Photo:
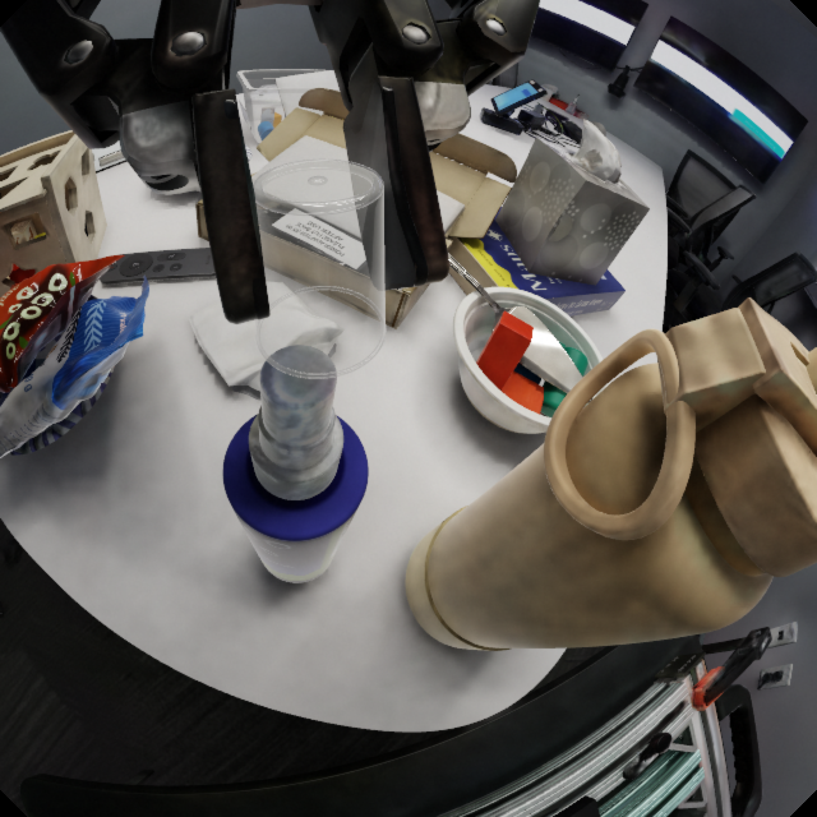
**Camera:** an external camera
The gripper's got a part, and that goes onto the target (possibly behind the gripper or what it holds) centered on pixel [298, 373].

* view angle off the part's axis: 46°
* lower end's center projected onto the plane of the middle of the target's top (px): [317, 358]
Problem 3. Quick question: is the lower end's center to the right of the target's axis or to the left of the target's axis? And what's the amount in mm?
right, 4.0 mm
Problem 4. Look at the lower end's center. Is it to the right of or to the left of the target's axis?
right
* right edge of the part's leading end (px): [385, 329]
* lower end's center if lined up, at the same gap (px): [300, 343]
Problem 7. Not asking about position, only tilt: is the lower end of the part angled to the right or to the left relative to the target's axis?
right
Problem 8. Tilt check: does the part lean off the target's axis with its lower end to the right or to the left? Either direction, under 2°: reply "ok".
right
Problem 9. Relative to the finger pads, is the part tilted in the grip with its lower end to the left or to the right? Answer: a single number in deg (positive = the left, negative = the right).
0
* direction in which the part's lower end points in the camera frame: [-0.13, 0.56, 0.82]
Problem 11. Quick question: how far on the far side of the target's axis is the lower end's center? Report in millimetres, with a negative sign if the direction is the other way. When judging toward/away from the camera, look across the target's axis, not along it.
4.6
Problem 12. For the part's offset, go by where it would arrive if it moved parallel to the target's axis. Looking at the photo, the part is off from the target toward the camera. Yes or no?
No
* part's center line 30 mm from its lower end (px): [317, 195]
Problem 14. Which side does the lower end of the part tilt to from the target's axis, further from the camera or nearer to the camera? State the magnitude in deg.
nearer, 3°
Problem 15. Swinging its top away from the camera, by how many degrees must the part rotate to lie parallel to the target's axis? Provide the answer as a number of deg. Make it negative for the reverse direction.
-3
